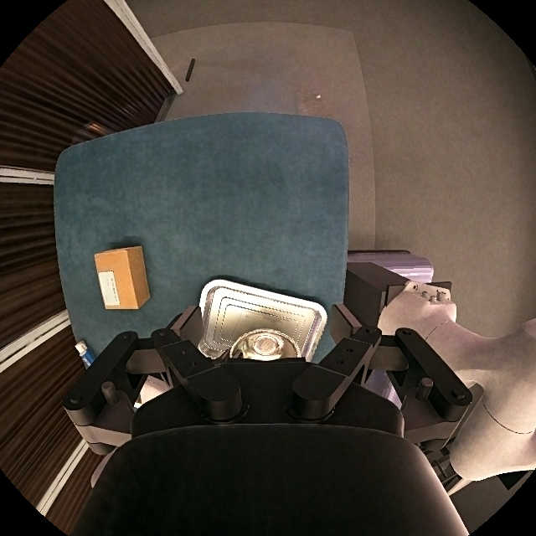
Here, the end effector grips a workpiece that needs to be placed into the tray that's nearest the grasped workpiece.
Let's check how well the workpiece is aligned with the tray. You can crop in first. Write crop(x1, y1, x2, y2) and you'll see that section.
crop(150, 210, 380, 440)
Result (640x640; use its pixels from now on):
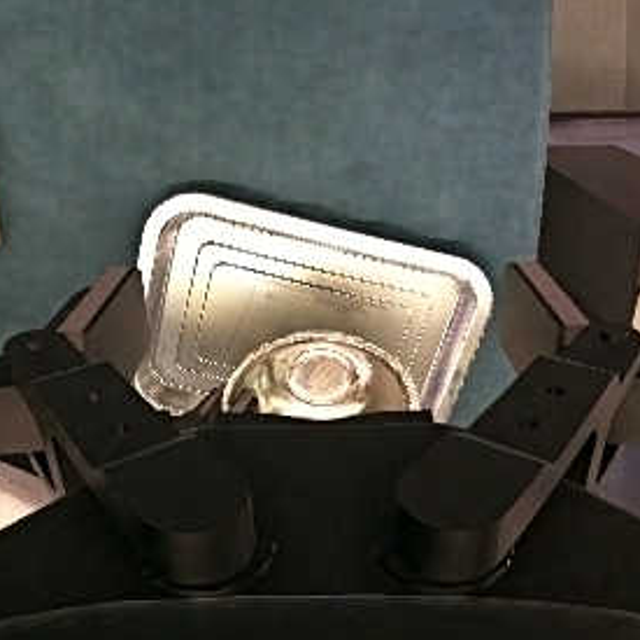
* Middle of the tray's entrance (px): [301, 347]
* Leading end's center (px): [321, 376]
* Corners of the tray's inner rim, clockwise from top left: [166, 201], [486, 281], [415, 460], [130, 397]
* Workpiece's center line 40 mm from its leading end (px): [320, 412]
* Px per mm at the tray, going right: 1.4
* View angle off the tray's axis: 29°
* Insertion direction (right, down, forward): [-0.03, -0.21, 0.98]
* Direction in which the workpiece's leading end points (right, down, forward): [0.01, -0.30, 0.95]
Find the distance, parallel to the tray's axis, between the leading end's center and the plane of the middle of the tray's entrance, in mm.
Can't tell exactly from this far: probably 0 to 15 mm. A closer look would settle it.
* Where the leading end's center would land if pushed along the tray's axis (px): [321, 374]
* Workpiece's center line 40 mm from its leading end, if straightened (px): [323, 407]
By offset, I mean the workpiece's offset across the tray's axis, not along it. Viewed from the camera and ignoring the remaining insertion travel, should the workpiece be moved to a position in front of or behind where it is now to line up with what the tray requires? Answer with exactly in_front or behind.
in_front
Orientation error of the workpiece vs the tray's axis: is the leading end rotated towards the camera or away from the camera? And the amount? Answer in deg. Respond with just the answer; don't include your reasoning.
Towards, 5°
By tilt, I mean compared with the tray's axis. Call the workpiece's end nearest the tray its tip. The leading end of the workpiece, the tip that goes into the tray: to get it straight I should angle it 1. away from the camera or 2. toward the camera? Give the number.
1
